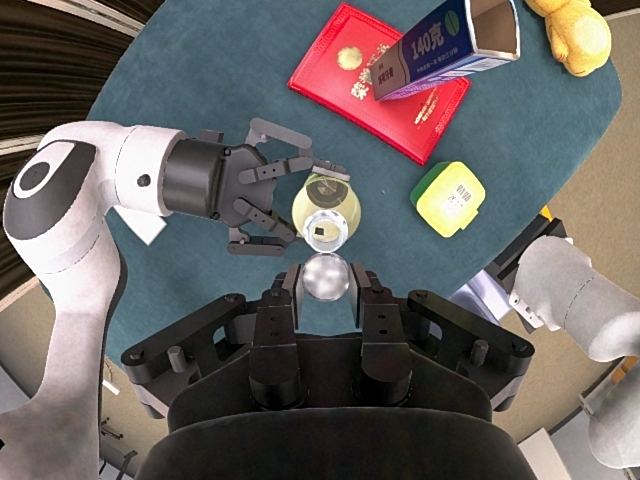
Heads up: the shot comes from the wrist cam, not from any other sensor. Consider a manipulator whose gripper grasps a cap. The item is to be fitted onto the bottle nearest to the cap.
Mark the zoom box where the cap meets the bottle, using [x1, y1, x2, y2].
[270, 190, 400, 320]
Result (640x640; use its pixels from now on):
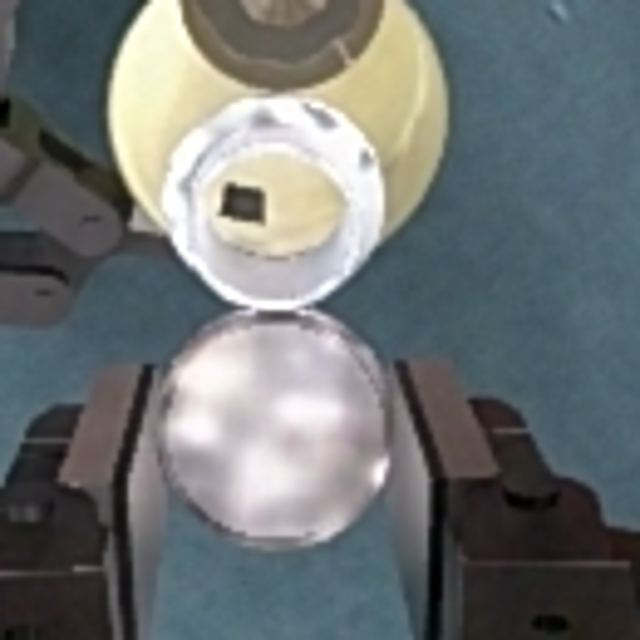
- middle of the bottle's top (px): [273, 228]
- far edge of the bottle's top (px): [273, 312]
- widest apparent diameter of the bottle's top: 179 px
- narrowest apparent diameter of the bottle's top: 168 px
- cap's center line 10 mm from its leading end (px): [275, 429]
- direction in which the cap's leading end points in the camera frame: [0.02, 0.02, 1.00]
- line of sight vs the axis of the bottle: 20 deg
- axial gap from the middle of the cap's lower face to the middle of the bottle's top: 32.2 mm
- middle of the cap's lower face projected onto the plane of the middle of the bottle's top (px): [275, 313]

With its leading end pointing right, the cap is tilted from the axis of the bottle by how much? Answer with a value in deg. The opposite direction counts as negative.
0

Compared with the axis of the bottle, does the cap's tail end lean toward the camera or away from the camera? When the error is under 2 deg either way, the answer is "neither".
toward

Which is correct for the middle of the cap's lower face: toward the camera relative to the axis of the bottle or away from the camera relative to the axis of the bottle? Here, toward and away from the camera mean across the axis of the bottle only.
away

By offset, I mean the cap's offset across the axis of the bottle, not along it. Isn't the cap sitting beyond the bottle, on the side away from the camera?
Yes
